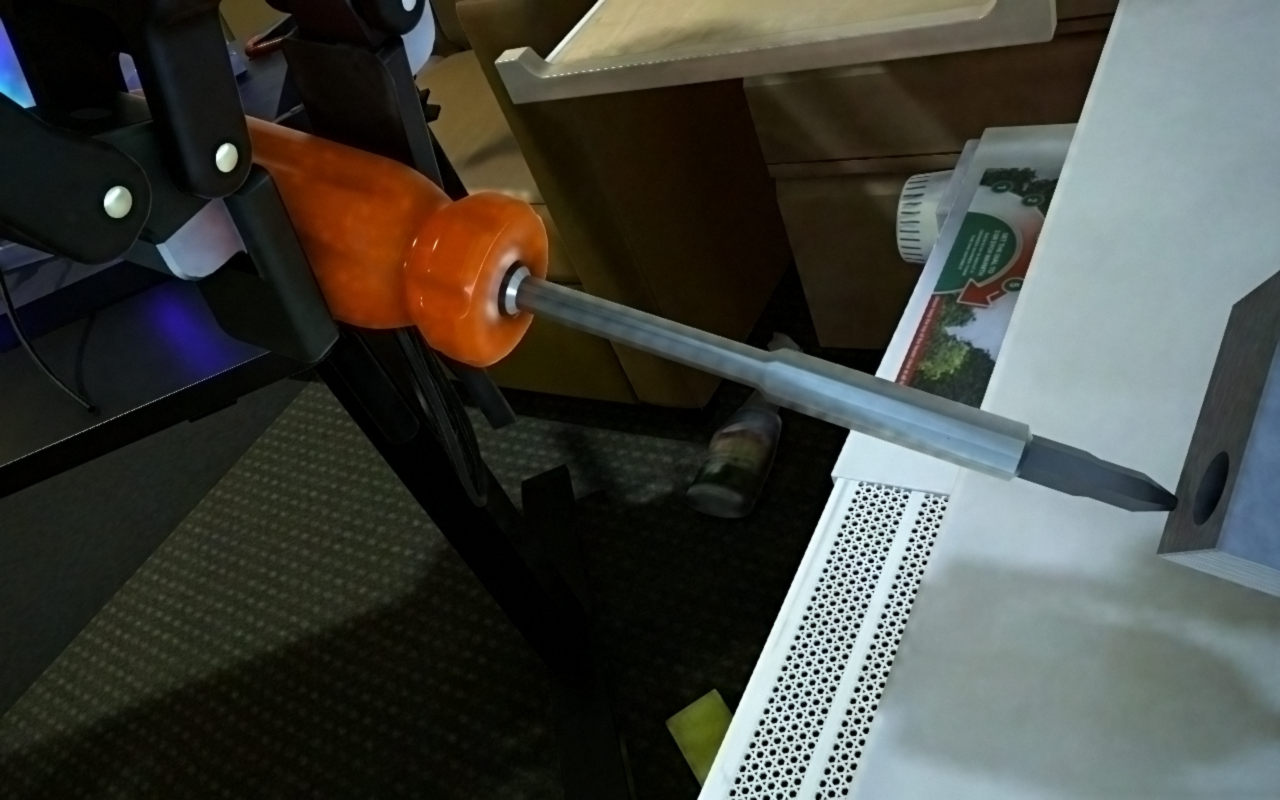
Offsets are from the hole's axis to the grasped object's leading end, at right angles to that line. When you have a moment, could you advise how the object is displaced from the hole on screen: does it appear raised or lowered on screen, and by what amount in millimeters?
Lowered, 3.5 mm

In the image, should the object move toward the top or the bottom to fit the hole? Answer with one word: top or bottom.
top

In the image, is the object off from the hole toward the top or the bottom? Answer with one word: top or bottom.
bottom

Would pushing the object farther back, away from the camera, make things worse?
Yes
